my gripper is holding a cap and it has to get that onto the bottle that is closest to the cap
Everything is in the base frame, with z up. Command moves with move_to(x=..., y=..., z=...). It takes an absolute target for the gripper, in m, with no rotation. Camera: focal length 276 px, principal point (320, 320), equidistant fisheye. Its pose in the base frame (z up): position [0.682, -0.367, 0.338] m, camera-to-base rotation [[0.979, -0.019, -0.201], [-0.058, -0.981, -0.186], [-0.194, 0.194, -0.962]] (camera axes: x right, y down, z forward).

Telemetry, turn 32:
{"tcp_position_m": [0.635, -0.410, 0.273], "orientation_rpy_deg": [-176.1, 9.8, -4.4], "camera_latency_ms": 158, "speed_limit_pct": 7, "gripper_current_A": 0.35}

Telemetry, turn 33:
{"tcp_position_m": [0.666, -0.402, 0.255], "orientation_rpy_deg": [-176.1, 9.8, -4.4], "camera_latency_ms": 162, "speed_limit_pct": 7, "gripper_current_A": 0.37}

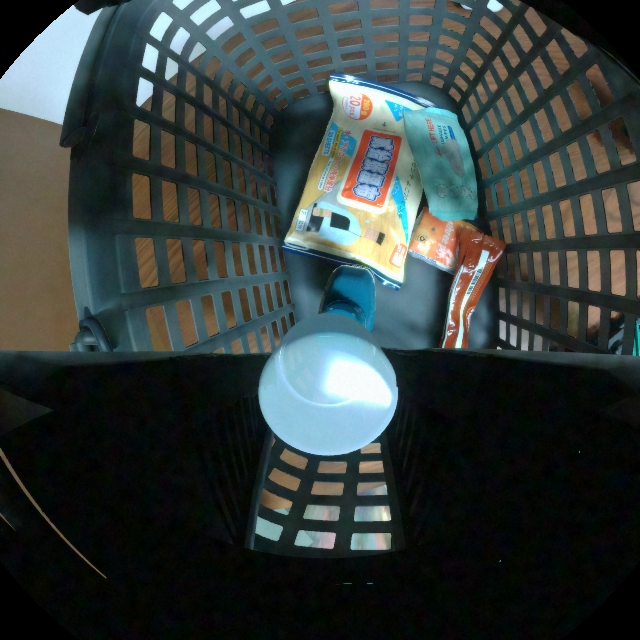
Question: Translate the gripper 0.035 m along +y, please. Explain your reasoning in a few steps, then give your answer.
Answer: Now at [0.666, -0.402, 0.255]
Move by [0.000, 0.035, 0.000]
x: 0.666 + 0.000 = 0.666
y: -0.402 + 0.035 = -0.367
z: 0.255 + 0.000 = 0.255
=> move_to(x=0.666, y=-0.367, z=0.255)
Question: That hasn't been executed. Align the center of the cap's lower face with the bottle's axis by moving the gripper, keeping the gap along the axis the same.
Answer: move_to(x=0.660, y=-0.407, z=0.255)
